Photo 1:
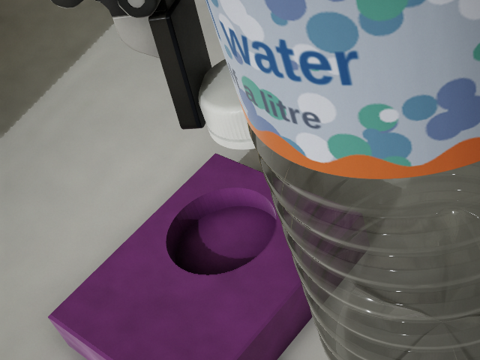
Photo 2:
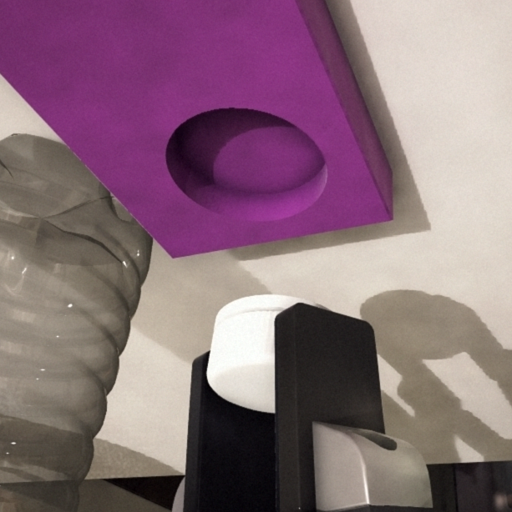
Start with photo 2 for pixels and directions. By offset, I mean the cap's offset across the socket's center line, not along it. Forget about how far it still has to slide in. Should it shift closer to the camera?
Yes
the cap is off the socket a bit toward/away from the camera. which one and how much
away, 24.1 mm
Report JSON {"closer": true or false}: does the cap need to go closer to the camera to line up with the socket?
{"closer": true}
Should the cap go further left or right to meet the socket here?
left
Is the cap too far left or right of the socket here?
right
